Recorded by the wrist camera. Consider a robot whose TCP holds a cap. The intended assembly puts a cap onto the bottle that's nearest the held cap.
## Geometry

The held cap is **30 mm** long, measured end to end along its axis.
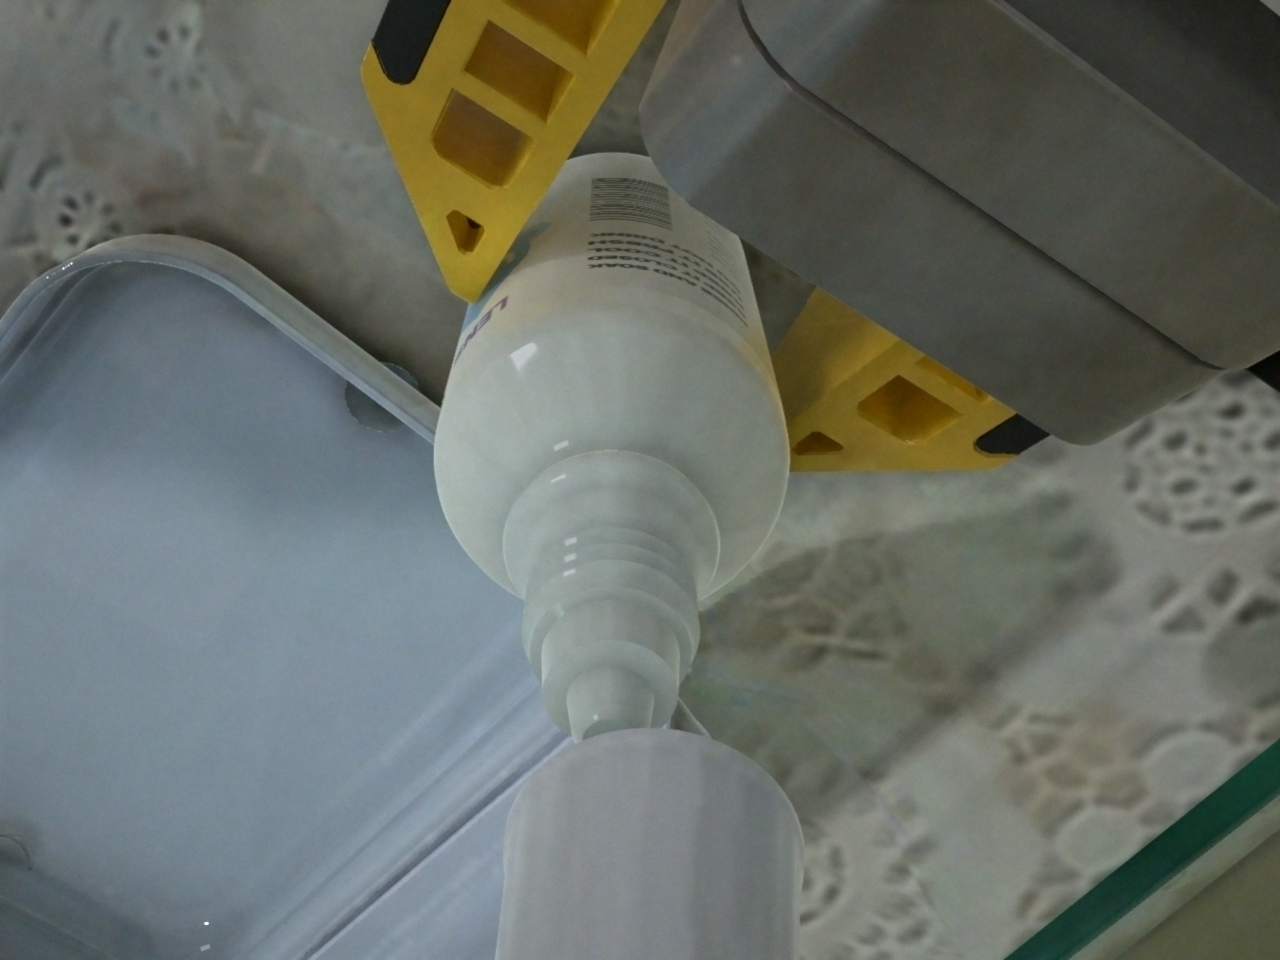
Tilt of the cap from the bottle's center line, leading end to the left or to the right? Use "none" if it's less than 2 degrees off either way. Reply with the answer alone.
Right
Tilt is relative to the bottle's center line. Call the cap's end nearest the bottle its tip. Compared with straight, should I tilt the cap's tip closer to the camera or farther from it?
Closer to the camera.
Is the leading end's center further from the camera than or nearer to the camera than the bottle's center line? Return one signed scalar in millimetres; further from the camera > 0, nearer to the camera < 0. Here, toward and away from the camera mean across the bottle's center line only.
1.9
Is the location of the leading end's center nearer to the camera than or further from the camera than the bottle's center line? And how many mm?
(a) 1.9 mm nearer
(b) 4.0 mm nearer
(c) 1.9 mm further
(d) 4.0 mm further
c
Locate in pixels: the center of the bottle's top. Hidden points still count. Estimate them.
(609, 740)
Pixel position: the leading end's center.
(653, 849)
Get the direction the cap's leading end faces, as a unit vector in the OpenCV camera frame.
[0.05, -0.39, 0.92]
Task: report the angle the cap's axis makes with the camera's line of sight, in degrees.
39.2 degrees
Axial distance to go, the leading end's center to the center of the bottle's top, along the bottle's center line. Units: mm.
11.4 mm
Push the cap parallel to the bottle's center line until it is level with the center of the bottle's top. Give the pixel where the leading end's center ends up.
(652, 757)
